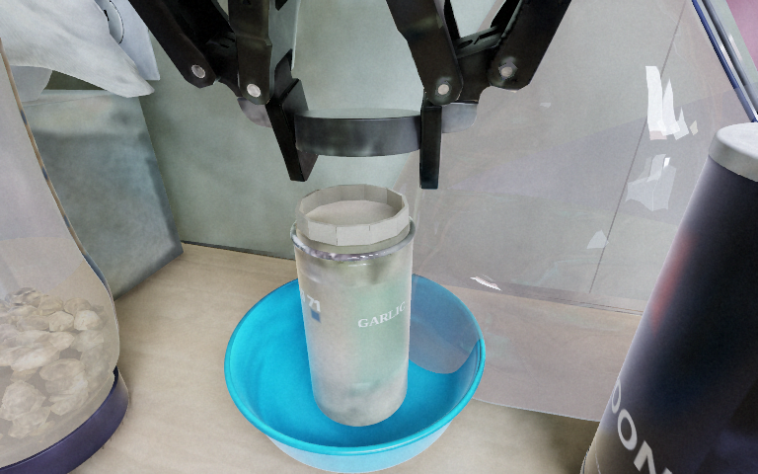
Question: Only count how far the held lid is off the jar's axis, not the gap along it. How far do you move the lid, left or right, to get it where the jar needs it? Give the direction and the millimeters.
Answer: 3.9 mm left
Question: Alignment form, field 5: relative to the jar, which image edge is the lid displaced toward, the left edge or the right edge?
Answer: Right edge
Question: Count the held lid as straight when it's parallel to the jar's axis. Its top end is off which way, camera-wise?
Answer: Away from the camera.
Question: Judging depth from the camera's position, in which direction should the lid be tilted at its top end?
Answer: Toward the camera's position
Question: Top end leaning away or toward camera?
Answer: away
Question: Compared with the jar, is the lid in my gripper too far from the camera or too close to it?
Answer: It's too far from the camera.
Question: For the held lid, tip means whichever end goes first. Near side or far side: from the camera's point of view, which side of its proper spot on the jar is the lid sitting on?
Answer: Far side
